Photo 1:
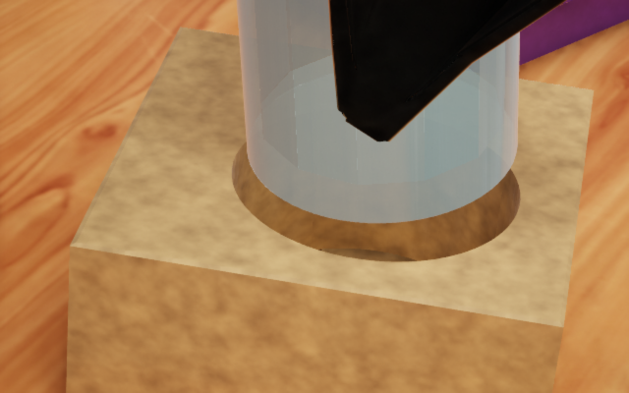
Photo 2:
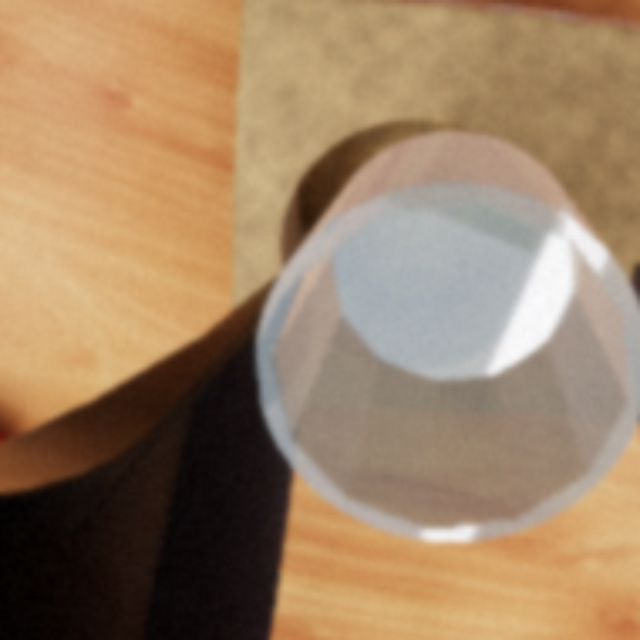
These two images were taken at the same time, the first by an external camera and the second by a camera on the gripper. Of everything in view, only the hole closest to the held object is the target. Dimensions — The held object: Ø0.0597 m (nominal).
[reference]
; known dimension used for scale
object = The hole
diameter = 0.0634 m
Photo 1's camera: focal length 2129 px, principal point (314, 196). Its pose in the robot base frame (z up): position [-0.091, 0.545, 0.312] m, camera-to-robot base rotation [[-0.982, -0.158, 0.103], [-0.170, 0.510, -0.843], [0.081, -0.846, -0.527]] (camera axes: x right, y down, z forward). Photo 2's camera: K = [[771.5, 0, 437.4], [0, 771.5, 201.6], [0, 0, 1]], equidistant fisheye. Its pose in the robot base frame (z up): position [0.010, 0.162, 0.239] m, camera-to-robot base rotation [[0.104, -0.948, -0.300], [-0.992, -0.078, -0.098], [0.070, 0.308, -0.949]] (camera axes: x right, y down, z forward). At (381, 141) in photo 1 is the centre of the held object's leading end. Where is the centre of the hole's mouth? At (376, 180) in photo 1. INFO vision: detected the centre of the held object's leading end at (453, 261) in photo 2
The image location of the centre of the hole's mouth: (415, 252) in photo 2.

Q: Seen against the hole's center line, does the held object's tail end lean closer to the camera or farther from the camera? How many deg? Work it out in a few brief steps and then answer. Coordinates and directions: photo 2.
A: If it were straight, the held object would be seen about 23° from end-on
It's seen about 16° from end-on
Its tail end leans 23 - 16 = 7° closer to the camera, so its leading end points farther from the camera
=> 7° closer
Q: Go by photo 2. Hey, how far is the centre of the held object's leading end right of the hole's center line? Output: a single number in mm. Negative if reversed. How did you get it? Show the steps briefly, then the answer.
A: Leading end at (453, 261), hole at (415, 252)
Gap along the axis ≈ 5.0 mm
Pushed straight in, it lands at (451, 253)
Its miss has a component of 35.4 px right
Scale that way ≈ 4.25 px/mm
Offset = 35.4 / 4.25 = 8.3 mm
=> 8.3
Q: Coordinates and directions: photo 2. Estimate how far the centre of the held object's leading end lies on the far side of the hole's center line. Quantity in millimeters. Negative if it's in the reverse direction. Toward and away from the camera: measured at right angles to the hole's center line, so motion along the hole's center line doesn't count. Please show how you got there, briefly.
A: Photo 2: leading end at (453, 261), hole at (415, 252)
Photo 1: leading end at (381, 141), hole at (376, 180)
Let g be the gap along the axis, d the offset away from photo 2's camera, and s the offset to the right in photo 2
s ≈ 8.3 mm
In photo 2 it looks 3.0 mm out along the axis: 0.37 g + 0.93 d - 0.06 s = 3.0
In photo 1 it looks 8.7 mm out along the axis: 0.85 g + 0.09 d + 0.51 s = 8.7
Solving: g = 5.1 mm, d = 1.7 mm
=> 1.7
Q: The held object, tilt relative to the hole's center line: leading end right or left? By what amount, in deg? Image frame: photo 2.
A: 4° right
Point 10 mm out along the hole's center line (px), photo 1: (380, 141)
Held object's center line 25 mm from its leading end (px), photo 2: (452, 295)
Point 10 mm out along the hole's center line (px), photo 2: (417, 268)
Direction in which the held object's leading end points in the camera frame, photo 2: [0.02, -0.20, 0.98]
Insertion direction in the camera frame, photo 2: [-0.07, -0.31, 0.95]
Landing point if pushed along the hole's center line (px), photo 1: (379, 161)
